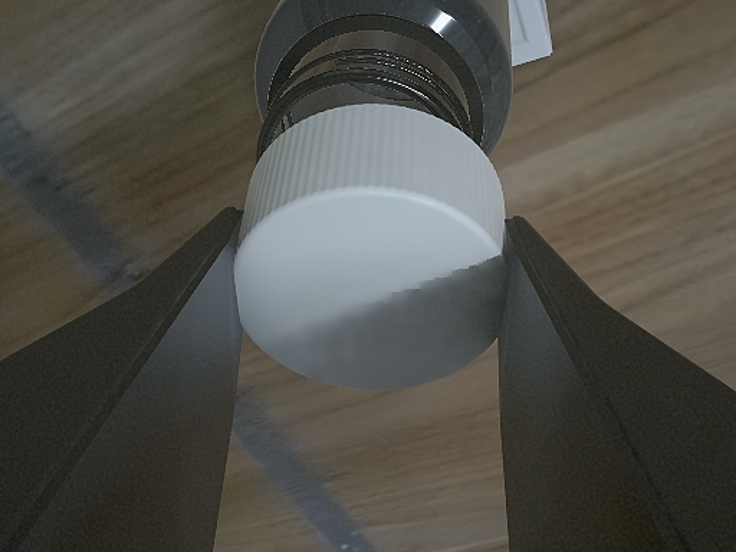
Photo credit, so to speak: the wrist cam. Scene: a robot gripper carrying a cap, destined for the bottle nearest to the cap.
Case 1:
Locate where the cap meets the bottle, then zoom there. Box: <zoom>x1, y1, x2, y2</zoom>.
<zoom>190, 40, 600, 450</zoom>
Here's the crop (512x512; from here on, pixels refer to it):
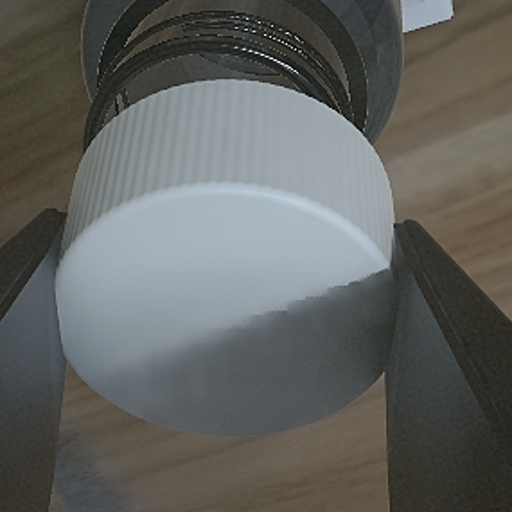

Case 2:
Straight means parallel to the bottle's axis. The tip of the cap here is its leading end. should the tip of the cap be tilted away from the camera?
yes

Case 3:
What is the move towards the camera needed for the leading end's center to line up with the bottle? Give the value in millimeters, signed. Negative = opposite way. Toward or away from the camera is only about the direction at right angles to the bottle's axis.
1.3

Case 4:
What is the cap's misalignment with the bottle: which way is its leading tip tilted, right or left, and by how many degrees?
Left, 5.3 degrees

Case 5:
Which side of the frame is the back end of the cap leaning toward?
Right

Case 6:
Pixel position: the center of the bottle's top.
(214, 167)

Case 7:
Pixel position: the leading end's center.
(231, 215)

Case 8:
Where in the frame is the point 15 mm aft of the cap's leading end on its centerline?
(226, 304)

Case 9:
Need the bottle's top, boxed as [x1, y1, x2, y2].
[81, 38, 351, 278]

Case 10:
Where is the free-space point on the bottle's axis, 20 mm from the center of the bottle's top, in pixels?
(192, 260)

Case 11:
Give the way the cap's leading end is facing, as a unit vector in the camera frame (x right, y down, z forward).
[0.04, -0.69, 0.72]

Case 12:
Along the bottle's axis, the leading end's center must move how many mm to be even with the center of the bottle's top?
7.8 mm

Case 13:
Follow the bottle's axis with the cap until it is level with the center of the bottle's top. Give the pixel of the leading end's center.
(238, 181)

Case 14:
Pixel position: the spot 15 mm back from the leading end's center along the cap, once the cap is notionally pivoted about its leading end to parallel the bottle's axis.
(216, 291)
